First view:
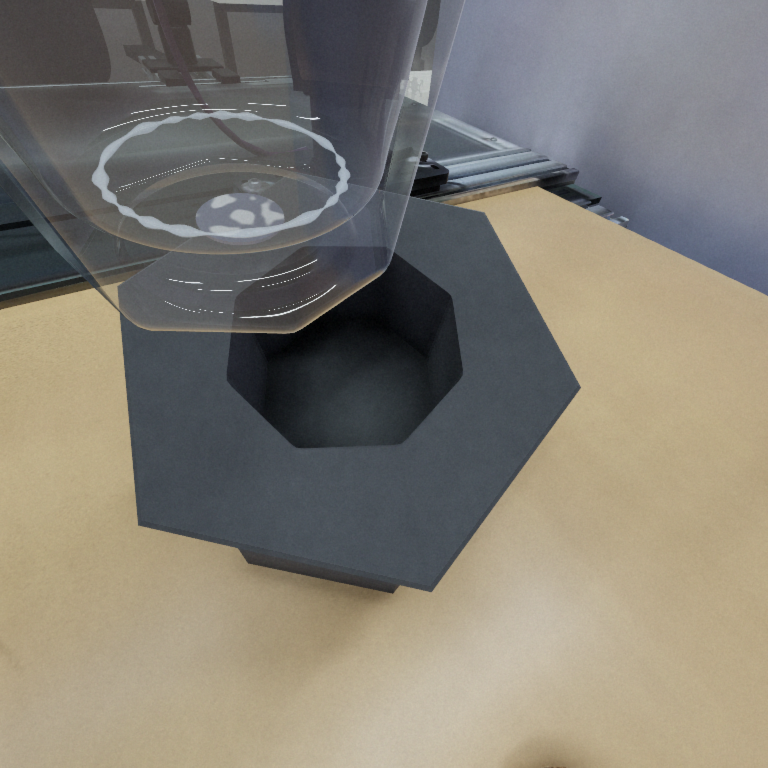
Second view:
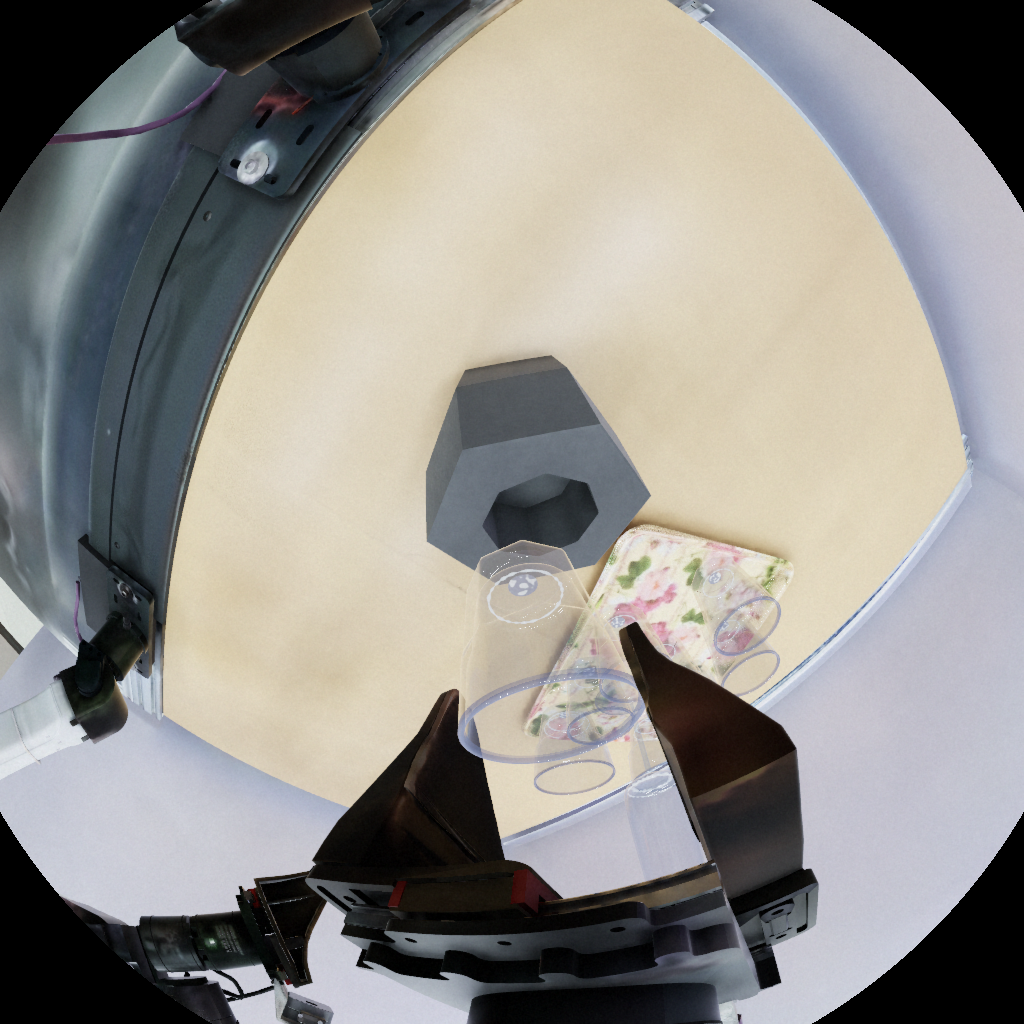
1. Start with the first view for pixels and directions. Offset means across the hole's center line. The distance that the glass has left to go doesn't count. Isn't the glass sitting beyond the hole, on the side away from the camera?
Yes

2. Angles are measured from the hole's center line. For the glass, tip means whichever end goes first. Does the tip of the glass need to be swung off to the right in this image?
Yes.

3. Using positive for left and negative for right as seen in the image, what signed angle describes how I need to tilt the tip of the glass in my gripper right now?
-6°

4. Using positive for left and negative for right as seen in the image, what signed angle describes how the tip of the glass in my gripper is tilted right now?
6°

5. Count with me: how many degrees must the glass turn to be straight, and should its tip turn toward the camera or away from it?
11 degrees, away from the camera.

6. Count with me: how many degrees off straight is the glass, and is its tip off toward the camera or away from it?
11 degrees, toward the camera.

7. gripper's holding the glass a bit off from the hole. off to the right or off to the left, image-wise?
to the left

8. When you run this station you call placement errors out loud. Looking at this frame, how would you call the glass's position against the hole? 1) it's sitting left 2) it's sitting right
1

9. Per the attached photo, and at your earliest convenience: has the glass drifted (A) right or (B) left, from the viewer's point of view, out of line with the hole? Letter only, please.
B
